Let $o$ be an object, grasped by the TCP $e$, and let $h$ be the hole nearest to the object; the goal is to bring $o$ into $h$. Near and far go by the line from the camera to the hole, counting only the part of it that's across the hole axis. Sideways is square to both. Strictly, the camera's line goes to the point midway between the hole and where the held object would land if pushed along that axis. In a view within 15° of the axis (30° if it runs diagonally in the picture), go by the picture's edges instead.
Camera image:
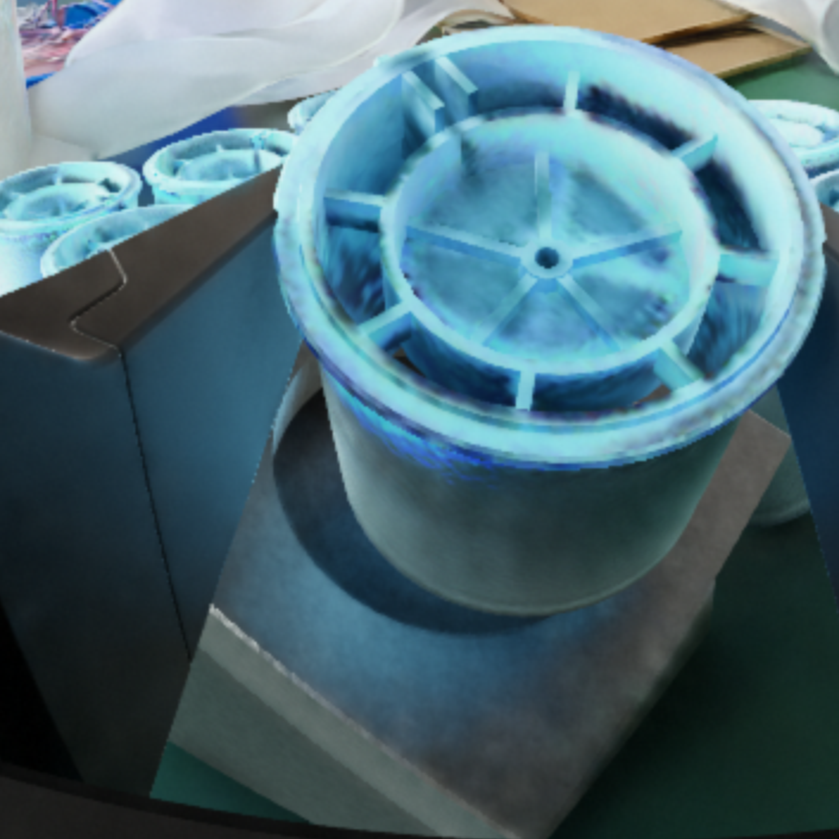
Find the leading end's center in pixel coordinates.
(522, 447)
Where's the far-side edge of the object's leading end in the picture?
(587, 313)
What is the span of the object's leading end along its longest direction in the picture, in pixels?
360
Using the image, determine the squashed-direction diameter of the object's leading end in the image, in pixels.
315
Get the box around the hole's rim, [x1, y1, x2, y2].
[273, 304, 635, 634]
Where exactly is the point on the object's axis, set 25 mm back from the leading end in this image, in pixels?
(534, 356)
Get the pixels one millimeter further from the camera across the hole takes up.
6.1
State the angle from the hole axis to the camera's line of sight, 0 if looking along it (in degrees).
27
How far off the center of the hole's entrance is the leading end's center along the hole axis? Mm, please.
6 mm
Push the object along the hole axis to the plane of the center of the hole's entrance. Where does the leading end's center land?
(512, 464)
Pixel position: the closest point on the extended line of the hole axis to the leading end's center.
(467, 440)
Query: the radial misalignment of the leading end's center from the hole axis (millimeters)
8
